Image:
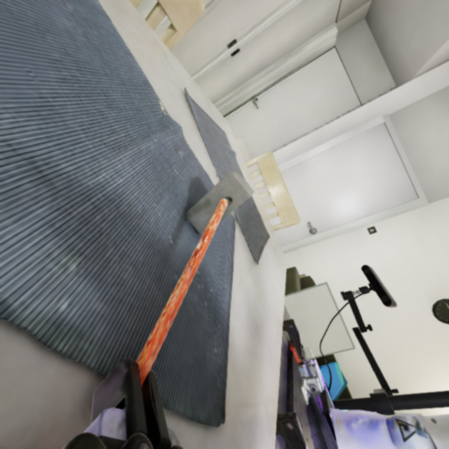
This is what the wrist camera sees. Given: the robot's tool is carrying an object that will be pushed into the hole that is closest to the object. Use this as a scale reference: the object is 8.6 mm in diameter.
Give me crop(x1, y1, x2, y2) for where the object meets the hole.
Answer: crop(160, 160, 260, 260)
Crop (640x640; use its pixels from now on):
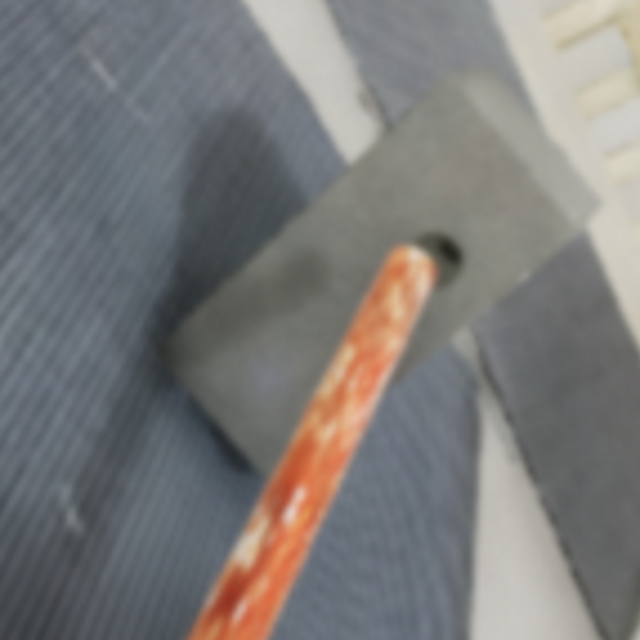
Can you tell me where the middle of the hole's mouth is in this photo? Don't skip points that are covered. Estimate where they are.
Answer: (434, 261)
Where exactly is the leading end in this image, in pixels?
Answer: (411, 267)
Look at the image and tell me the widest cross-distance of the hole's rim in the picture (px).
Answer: 57 px
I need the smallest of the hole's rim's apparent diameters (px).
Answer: 55 px
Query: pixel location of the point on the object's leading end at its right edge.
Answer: (436, 269)
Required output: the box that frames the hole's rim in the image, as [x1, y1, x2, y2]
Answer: [406, 232, 461, 289]
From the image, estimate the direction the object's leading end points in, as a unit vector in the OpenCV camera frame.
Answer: [0.28, -0.65, 0.70]
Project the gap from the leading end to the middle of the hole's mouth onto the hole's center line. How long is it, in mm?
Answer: Can't tell exactly from this far: about 14 to 39 mm. A closer look would settle it.
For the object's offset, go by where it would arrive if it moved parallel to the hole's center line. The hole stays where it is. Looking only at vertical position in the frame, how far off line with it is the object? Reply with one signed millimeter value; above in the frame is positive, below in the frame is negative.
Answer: +2.9 mm
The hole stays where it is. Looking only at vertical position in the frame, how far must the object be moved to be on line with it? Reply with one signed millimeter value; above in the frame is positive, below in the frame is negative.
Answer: -2.9 mm
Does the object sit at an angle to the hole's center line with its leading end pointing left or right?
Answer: Right
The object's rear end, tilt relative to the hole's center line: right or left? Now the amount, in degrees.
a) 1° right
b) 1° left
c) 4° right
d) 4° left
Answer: d
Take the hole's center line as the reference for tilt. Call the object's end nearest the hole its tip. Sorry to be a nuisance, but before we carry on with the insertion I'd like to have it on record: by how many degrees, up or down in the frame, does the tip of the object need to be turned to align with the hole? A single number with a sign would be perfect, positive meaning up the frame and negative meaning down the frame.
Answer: -25°
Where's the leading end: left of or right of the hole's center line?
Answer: Right
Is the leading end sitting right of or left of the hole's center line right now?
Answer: Right
